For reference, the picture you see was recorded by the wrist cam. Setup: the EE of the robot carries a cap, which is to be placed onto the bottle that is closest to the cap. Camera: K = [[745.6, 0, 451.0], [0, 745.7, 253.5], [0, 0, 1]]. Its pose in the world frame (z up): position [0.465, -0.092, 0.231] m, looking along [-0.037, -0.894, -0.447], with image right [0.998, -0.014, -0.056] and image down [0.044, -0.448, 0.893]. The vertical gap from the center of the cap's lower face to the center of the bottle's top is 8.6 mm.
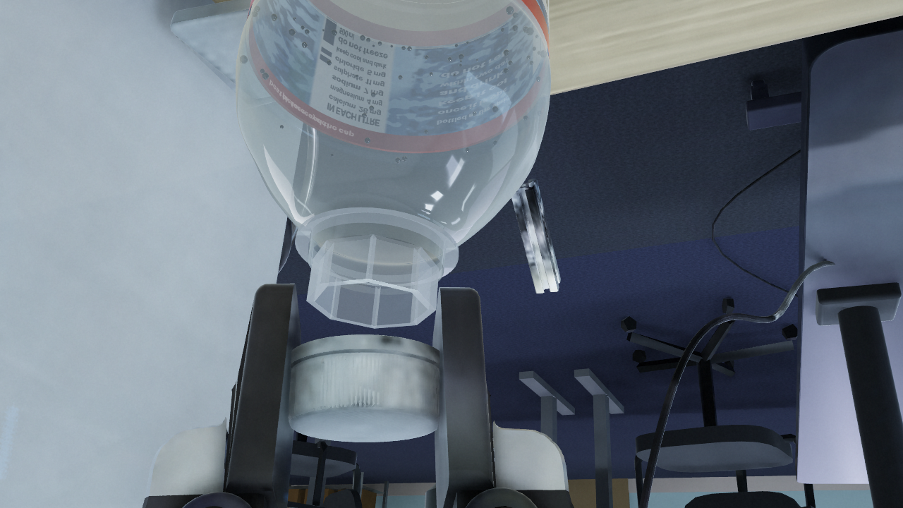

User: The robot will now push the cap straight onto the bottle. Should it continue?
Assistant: Not yet. Swing the cap's back end 4° to the left, pivoting on its leading end. Move the cap 5.4 mm toward the viewer. Then guide it straight on.

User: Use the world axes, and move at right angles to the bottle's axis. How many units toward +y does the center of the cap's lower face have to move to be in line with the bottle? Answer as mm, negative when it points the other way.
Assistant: +5.4

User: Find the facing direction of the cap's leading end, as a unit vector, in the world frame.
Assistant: [-0.07, 0.02, -1.00]
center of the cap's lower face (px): (367,360)
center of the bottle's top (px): (371,305)
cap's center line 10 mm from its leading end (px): (365,414)
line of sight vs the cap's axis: 72°
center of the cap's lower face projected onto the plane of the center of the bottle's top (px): (372,316)
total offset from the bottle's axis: 5.5 mm
